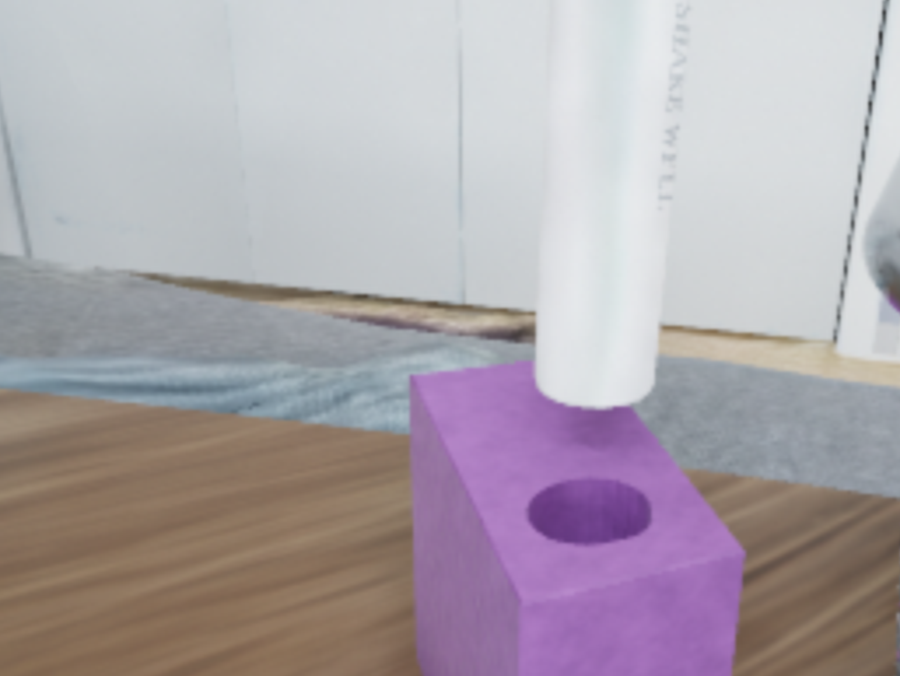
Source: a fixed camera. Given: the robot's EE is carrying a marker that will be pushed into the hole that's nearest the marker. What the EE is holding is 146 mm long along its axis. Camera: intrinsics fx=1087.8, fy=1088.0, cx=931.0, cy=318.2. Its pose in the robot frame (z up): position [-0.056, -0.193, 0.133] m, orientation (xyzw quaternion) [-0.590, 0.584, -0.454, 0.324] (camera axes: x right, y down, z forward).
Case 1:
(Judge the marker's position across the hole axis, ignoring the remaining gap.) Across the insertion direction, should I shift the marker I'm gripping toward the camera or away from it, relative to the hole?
I should shift it toward the camera.

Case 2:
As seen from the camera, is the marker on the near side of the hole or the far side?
far

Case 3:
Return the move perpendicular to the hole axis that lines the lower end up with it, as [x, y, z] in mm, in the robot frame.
[-1.6, -0.6, 0.0]

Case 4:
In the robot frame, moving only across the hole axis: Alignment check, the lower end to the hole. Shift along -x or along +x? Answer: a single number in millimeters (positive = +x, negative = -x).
-2

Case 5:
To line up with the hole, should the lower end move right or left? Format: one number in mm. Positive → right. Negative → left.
0

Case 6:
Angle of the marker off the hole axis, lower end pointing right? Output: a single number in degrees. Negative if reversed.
-1

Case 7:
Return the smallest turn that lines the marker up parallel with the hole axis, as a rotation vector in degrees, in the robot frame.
[-1, -3, 0]

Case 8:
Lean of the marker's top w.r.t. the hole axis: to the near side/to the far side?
far side

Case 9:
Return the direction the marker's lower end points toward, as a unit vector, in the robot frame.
[-0.06, 0.01, -1.00]

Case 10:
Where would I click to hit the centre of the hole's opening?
x=591, y=510

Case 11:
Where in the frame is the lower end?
x=594, y=386

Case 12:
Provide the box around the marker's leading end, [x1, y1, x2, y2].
[534, 364, 653, 411]

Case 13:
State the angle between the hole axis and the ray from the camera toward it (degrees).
56°

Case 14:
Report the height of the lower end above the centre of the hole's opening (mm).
17 mm

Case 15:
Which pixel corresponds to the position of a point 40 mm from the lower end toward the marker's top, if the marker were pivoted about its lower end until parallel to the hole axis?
x=609, y=53

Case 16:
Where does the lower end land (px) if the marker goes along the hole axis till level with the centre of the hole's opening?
x=589, y=503

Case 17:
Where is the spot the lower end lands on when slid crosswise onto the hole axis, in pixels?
x=597, y=393
